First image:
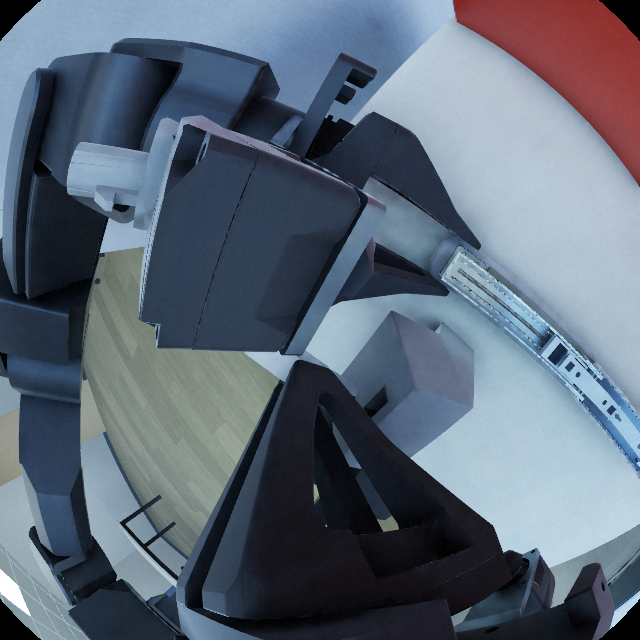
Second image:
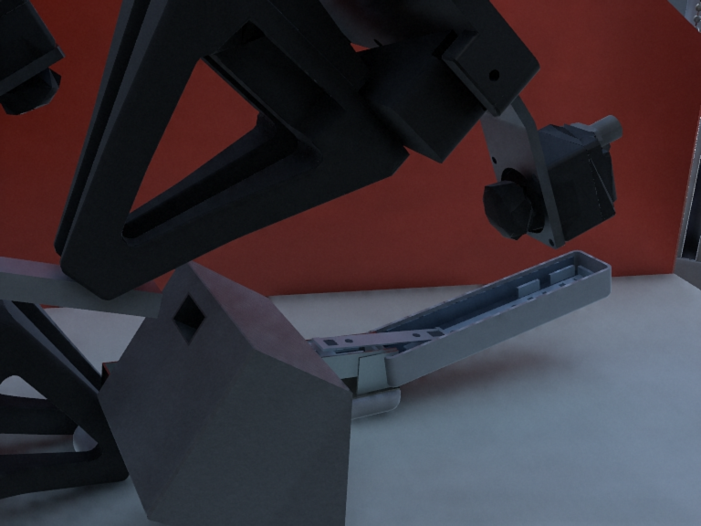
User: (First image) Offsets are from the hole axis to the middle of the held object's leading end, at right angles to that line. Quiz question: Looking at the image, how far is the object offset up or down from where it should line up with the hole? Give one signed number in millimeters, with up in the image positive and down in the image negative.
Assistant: -2 mm
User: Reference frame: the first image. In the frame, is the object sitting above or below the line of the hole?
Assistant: Below
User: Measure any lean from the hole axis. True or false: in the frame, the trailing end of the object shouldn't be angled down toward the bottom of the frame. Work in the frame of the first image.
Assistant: False
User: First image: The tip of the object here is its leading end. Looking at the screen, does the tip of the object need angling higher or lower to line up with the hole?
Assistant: Higher
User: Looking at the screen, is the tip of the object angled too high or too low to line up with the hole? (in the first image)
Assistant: Too low
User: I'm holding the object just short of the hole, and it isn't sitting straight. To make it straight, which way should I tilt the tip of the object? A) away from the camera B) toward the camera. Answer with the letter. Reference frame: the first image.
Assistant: A
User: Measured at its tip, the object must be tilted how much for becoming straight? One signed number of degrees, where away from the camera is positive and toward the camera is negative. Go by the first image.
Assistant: +10.2°
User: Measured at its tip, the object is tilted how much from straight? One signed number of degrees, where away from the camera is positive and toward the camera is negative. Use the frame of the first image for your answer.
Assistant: -10.2°
